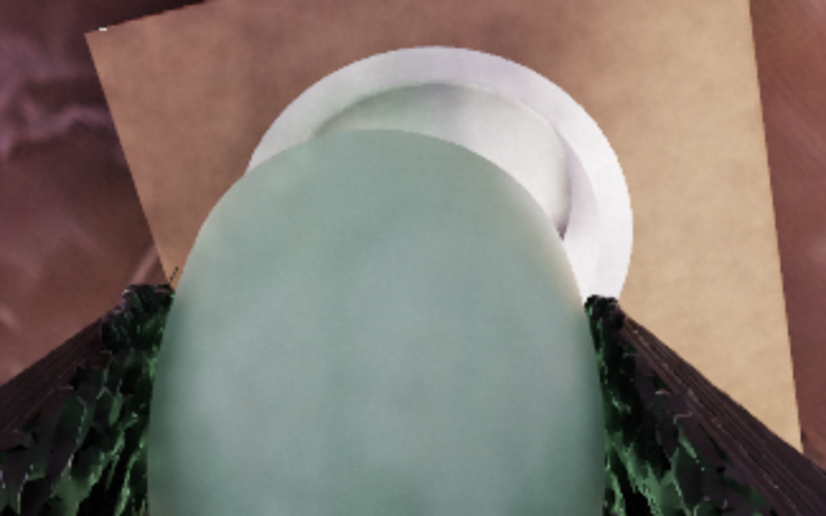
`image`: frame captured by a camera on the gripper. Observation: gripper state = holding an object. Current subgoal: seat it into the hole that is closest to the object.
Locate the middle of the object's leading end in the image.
(377, 311)

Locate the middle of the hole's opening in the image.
(431, 243)

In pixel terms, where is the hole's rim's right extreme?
(600, 236)

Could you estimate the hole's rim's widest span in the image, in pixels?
334 px

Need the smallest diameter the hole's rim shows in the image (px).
308 px

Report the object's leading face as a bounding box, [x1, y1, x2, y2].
[186, 128, 573, 465]

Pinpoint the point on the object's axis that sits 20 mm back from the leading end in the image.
(375, 401)

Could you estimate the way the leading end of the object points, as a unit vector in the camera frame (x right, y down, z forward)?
[0.04, -0.30, 0.95]

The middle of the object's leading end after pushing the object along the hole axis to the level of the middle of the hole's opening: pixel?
(380, 237)

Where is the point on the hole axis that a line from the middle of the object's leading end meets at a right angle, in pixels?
(441, 318)

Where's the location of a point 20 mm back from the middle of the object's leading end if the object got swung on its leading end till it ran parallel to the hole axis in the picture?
(374, 391)

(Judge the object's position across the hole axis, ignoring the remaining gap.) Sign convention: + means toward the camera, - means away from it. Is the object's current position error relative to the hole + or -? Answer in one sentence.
The error is +.

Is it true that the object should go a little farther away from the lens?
Yes

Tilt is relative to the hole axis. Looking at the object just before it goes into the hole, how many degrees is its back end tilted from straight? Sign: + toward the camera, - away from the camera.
-4°

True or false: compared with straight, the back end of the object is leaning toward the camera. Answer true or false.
false
